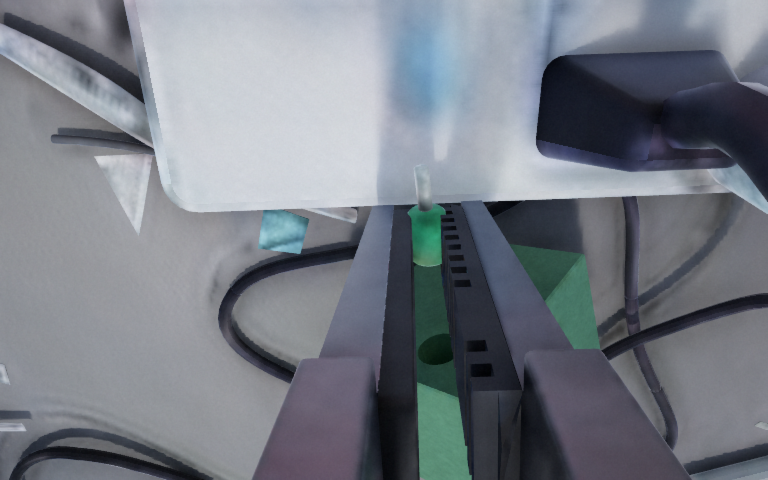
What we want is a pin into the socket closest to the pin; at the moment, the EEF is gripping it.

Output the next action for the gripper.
Tilt the pin's rear end 10 degrees to the left, pivoting on its leading end. Move the pin 0.0034 m to the left. Then slide it straight in.
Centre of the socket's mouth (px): [439, 348]
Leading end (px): [430, 258]
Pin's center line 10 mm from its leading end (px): [425, 204]
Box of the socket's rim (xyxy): [417, 333, 462, 365]
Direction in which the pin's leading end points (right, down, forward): [0.13, 0.88, 0.45]
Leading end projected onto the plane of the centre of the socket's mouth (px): [457, 344]
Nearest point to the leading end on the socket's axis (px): [411, 263]
